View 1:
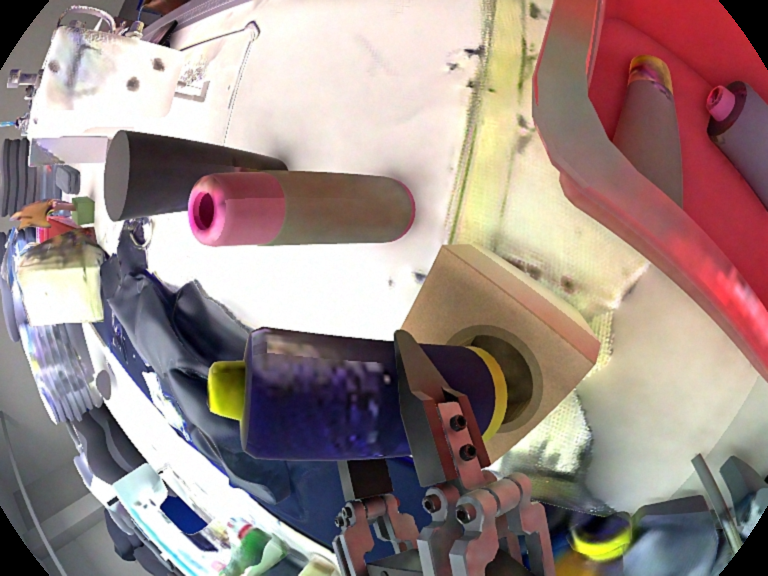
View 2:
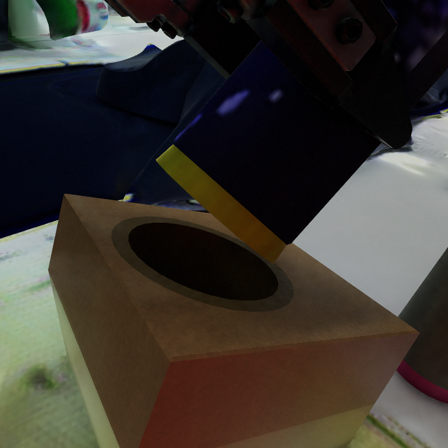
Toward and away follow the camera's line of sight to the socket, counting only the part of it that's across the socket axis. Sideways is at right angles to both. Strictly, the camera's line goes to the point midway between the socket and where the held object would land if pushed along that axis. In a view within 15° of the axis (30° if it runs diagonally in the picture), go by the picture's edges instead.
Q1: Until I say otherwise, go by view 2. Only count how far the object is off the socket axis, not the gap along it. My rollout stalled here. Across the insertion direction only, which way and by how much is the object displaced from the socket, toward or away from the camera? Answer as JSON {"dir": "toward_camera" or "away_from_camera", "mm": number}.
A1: {"dir": "away_from_camera", "mm": 5}
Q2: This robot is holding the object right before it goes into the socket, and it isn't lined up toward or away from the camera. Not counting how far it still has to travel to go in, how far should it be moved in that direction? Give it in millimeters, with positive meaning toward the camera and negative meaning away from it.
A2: +5 mm
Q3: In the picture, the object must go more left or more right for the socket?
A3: More right
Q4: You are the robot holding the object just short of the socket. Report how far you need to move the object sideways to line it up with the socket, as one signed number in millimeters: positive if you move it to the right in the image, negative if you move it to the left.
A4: +2 mm
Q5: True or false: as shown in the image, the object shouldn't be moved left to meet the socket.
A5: True
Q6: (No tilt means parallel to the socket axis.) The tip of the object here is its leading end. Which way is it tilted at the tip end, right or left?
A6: left
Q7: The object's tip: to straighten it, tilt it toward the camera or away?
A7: Away, by 12°.
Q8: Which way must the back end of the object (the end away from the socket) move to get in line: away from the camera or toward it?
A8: Toward it
